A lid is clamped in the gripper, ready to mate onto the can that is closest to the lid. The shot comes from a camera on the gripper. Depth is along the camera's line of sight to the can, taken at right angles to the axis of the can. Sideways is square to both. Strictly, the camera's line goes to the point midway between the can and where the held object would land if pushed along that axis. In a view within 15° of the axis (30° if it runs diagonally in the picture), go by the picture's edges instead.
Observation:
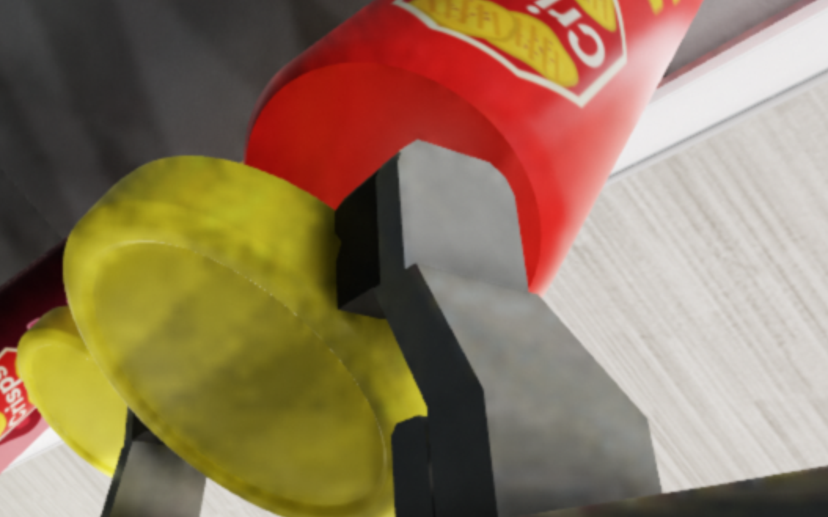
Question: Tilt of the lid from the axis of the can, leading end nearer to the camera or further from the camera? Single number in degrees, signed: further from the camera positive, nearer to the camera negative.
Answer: -5
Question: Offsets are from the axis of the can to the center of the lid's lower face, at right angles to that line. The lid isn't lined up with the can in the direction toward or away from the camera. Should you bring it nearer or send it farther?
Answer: Nearer
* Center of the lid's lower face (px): [265, 337]
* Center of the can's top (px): [378, 217]
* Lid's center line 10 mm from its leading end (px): [232, 376]
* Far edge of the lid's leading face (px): [204, 407]
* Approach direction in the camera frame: [0.55, -0.56, 0.62]
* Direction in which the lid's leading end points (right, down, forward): [0.56, -0.61, 0.55]
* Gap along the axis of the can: 34.5 mm
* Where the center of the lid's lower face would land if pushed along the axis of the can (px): [356, 235]
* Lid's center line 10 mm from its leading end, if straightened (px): [233, 374]
